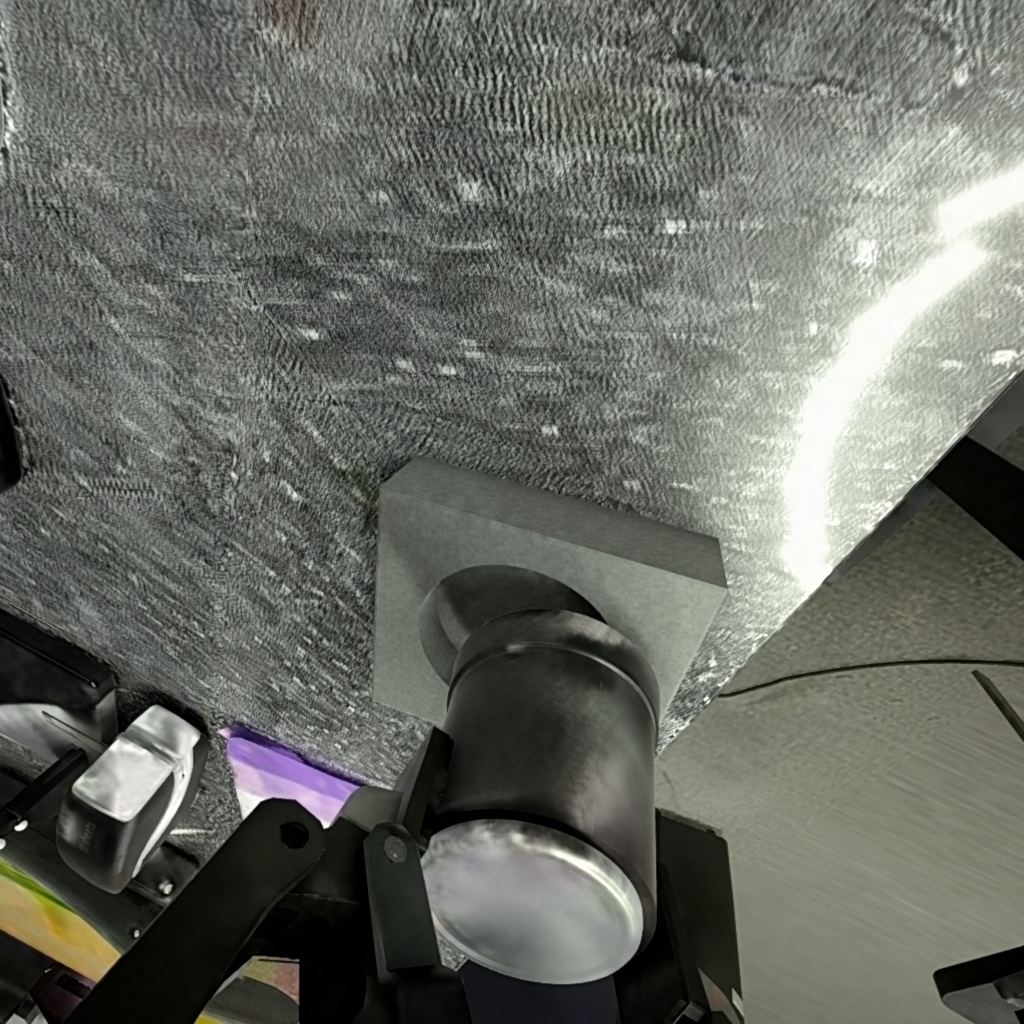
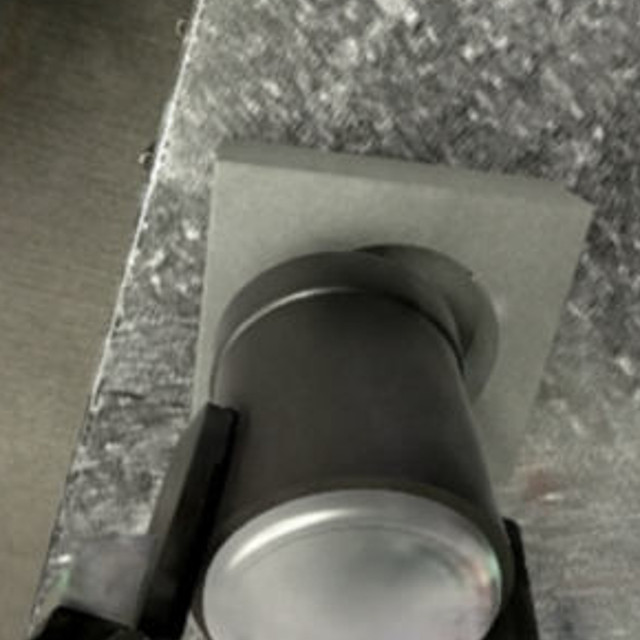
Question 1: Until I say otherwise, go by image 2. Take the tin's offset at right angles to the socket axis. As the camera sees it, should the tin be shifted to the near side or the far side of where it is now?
the far side
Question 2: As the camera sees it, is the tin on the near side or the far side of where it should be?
the near side
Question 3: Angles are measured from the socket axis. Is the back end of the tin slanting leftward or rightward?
It slants leftward.
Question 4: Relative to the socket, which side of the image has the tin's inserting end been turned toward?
Right
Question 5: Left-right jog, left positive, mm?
-15.1 mm
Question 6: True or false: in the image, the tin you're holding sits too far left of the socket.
True
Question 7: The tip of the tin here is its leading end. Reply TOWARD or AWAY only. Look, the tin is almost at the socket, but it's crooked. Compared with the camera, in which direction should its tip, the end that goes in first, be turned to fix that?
AWAY
